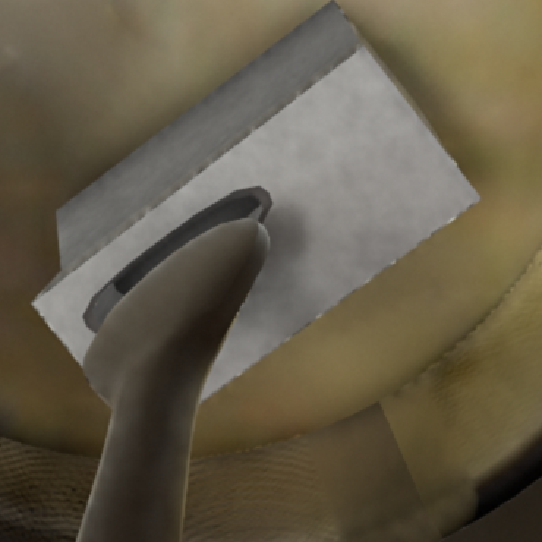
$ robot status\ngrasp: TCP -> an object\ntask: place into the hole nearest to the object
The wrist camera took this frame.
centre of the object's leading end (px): [184, 258]
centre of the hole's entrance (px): [176, 260]
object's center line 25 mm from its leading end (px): [175, 294]
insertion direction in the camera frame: [0.14, -0.18, 0.97]

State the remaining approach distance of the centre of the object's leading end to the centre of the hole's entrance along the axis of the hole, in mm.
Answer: Can't tell exactly from nearly end-on: about 0 to 10 mm. A look from the side would settle it.
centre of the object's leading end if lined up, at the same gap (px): [173, 265]
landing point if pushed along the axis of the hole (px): [186, 254]
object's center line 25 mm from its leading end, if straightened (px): [170, 285]

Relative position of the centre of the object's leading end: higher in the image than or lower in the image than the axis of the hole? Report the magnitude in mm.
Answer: higher, 1 mm

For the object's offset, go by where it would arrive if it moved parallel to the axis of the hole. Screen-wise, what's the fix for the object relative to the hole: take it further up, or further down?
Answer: Take it further down on the screen.

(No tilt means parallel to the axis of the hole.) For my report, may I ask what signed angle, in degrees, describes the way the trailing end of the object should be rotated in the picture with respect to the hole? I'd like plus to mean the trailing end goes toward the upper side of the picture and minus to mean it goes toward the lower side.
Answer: +3.3°

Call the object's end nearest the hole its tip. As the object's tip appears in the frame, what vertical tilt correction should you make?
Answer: Tip tilted down

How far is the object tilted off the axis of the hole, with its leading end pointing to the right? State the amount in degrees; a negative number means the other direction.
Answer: -2.2

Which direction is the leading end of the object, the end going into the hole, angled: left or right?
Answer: left
